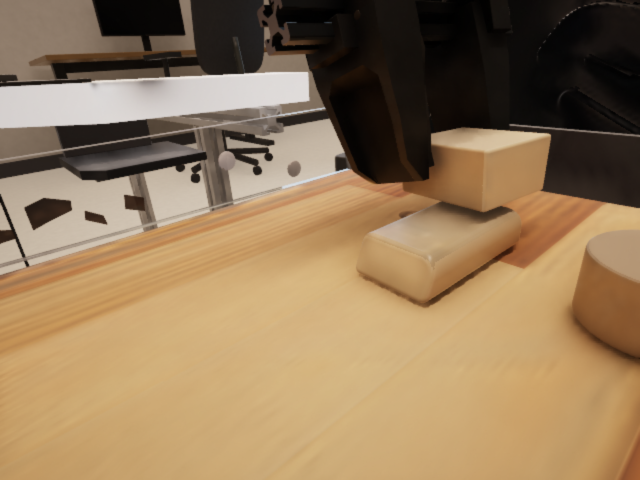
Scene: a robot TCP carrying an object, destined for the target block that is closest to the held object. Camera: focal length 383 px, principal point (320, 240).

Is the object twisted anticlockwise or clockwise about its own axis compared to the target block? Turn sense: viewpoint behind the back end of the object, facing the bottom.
clockwise

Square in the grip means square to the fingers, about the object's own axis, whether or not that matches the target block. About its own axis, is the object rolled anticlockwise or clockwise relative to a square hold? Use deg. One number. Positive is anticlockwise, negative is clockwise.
-5.8

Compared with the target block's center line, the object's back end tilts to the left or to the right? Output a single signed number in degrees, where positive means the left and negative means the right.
0.9

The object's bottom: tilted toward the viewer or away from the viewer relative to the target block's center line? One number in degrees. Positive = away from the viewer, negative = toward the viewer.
-1.1

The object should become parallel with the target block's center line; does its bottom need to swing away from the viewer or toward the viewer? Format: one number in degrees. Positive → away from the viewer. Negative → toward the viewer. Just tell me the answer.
1.1

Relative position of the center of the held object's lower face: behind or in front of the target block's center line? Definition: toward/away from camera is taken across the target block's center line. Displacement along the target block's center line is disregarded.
behind

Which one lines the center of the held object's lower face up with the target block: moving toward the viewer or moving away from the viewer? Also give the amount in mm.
toward, 19.7 mm

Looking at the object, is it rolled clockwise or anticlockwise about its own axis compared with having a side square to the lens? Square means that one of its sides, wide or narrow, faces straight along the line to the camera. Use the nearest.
clockwise
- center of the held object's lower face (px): (469, 190)
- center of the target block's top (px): (444, 219)
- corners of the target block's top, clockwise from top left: (363, 232), (452, 193), (519, 208), (432, 257)
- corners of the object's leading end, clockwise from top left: (401, 191), (458, 174), (543, 190), (484, 213)
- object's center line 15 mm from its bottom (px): (473, 140)
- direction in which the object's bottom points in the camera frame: [0.07, 0.92, 0.40]
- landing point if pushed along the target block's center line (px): (468, 197)
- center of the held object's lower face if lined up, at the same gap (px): (444, 212)
